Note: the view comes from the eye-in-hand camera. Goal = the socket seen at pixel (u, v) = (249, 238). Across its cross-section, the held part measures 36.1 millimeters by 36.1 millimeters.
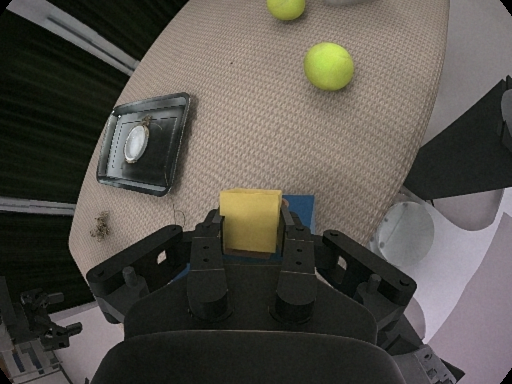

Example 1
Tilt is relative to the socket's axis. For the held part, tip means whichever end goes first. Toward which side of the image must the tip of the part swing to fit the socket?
Right

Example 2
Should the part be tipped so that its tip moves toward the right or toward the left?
Its tip should move toward the right.

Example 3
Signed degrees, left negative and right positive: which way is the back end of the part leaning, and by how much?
+11°

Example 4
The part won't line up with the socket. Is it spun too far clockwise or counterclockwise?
It's spun 9° too far counterclockwise.

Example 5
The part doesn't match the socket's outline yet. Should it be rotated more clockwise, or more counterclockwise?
It should be rotated more clockwise.

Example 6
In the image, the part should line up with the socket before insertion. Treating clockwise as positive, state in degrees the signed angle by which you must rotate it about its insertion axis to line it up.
+9°

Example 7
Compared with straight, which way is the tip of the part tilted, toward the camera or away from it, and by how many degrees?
Toward the camera, 18°

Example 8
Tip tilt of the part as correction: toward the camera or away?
As correction, the tip should be tilted 18° away from the camera.

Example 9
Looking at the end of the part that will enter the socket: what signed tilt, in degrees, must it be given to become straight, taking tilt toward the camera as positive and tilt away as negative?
-18°

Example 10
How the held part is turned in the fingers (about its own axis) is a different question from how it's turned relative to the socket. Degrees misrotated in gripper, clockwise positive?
+10°

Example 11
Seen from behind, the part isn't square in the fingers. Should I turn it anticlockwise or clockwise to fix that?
anticlockwise

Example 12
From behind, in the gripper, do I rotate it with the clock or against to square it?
against

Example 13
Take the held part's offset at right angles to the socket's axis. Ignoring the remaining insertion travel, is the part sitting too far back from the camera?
No.

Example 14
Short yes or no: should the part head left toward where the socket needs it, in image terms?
Yes
